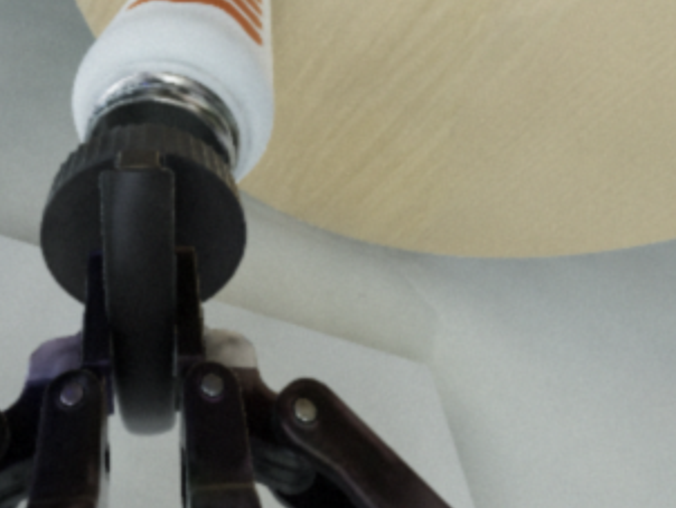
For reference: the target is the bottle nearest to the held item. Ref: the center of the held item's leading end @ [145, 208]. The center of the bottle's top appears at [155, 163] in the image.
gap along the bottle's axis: 16.2 mm
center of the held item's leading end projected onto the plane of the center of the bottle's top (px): [153, 182]
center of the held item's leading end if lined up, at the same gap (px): [147, 190]
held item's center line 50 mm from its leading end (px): [144, 310]
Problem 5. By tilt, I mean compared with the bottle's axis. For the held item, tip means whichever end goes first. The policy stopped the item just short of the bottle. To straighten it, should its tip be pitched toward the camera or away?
Its tip should be pitched toward the camera.
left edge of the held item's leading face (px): [50, 188]
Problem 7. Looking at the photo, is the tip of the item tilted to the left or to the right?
To the left.
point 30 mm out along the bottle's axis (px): [139, 215]
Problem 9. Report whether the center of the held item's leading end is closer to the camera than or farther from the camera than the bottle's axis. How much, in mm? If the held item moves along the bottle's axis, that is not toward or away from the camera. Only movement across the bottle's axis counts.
farther, 8.8 mm
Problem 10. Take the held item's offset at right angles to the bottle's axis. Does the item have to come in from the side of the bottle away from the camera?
Yes
